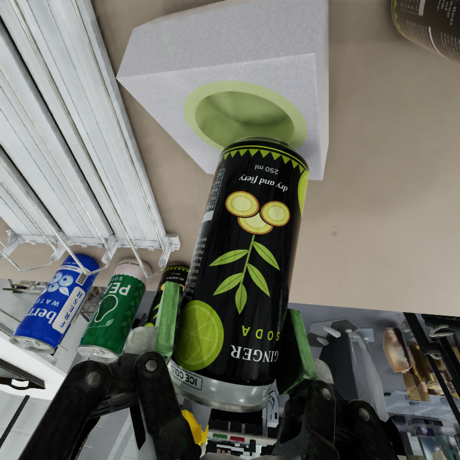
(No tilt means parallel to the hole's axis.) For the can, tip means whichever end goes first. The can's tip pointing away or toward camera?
away
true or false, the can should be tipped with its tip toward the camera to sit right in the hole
true
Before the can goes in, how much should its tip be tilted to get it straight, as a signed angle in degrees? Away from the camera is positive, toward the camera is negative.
-4°
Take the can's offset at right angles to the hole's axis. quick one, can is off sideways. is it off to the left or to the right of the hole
to the right
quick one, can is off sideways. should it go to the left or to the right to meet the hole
to the left
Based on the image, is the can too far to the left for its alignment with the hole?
No
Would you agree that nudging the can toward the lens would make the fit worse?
No
